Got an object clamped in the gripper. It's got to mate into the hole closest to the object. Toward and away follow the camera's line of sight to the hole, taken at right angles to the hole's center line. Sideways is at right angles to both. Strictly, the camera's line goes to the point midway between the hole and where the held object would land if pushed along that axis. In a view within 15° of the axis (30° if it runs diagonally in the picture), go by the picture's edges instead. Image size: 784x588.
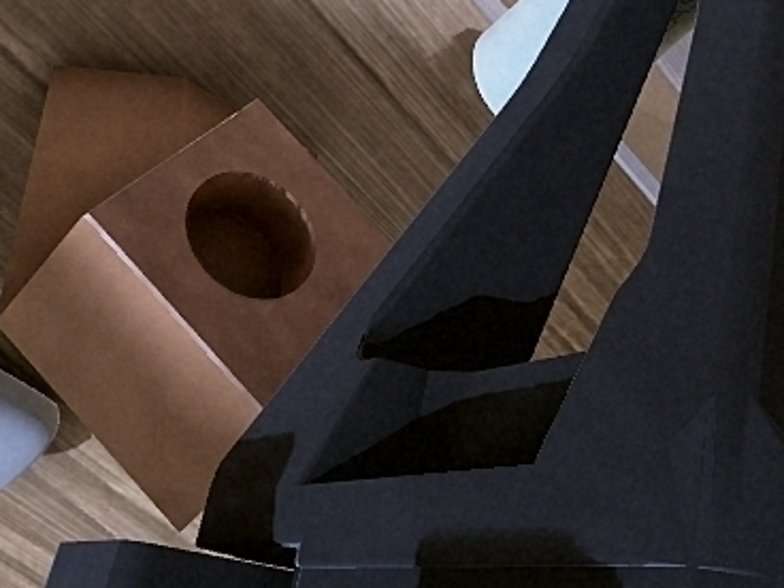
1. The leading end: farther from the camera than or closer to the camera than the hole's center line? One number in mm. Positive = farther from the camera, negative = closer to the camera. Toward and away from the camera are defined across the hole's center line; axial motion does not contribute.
-11.0
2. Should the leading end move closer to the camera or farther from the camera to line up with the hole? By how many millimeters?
11.0 mm farther
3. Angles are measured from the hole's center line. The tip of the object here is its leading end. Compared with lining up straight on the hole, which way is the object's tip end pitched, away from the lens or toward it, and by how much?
Away from the lens, 5°
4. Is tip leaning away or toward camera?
away
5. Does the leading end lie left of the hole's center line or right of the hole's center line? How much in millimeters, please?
12.7 mm right
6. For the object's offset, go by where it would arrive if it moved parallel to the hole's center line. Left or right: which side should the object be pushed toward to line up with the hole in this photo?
left
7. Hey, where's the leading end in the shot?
[524, 84]
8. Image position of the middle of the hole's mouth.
[252, 233]
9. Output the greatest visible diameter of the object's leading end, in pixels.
133
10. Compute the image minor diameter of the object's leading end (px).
87
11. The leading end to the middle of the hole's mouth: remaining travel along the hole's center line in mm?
60.5 mm
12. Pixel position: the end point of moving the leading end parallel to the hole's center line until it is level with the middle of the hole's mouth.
[271, 340]
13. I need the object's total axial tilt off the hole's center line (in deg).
6
